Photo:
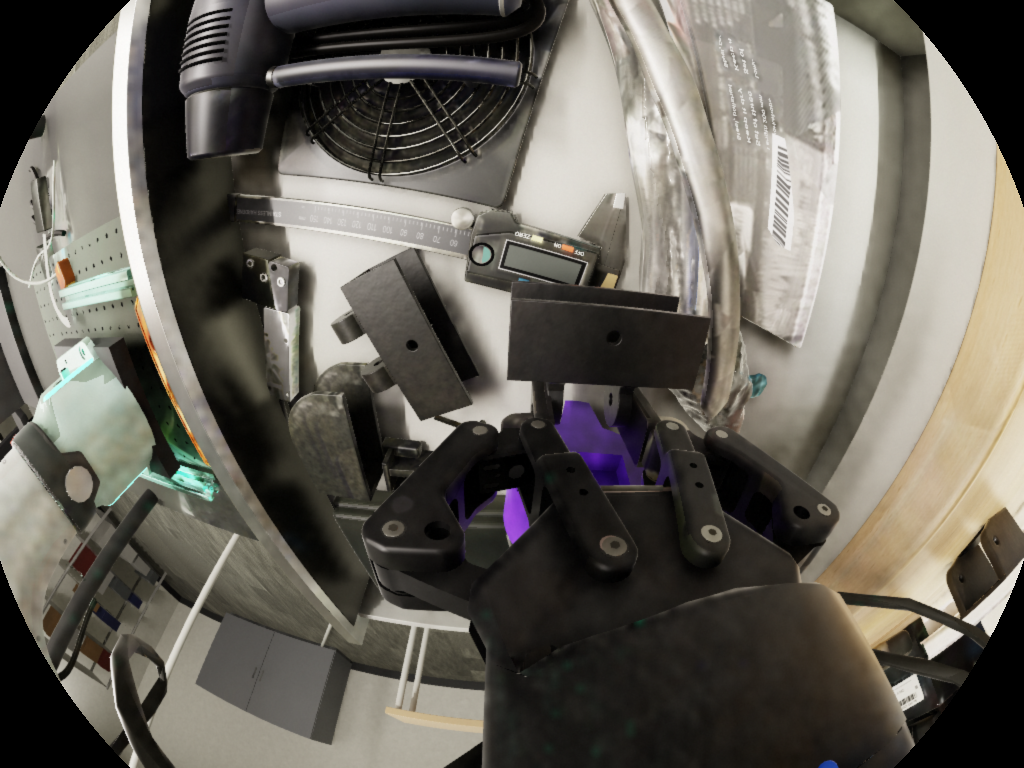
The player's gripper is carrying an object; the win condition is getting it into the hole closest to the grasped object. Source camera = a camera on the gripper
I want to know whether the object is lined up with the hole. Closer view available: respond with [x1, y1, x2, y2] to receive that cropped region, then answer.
[480, 270, 810, 600]
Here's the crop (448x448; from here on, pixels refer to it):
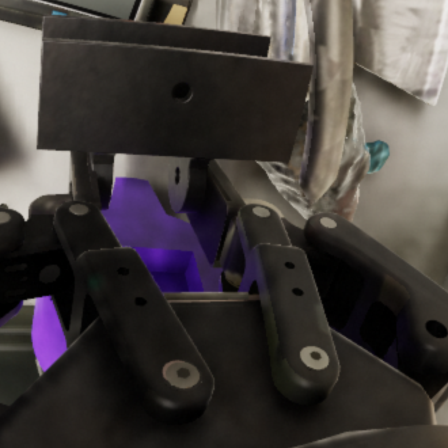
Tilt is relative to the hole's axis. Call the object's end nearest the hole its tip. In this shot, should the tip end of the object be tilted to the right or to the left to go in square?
It should be tilted to the left.
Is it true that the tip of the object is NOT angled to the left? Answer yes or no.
yes
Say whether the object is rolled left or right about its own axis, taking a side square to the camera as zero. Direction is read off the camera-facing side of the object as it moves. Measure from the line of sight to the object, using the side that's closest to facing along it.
Right
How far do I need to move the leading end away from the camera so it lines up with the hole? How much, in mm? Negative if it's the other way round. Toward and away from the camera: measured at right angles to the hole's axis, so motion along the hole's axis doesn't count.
-7.5
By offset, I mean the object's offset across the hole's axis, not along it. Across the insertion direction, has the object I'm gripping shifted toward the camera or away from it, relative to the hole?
It has shifted away from the camera.
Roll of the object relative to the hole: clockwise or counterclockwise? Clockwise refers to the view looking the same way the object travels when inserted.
Counterclockwise
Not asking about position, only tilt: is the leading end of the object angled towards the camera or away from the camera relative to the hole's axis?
Towards
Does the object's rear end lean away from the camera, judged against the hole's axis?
Yes
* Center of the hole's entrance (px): (148, 272)
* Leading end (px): (137, 205)
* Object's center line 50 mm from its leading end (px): (160, 60)
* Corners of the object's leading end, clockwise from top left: (83, 194), (185, 198), (193, 217), (85, 213)
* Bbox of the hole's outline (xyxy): [93, 243, 206, 302]
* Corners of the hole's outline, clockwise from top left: (93, 243), (193, 251), (206, 302), (95, 295)
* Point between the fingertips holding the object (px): (140, 173)
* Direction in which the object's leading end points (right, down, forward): [-0.06, 0.89, 0.45]
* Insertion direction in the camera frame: [-0.10, 0.85, 0.52]
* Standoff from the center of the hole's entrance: 20.5 mm
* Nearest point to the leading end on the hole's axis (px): (162, 226)
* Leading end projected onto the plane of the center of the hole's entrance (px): (125, 251)
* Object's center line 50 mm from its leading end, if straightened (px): (171, 65)
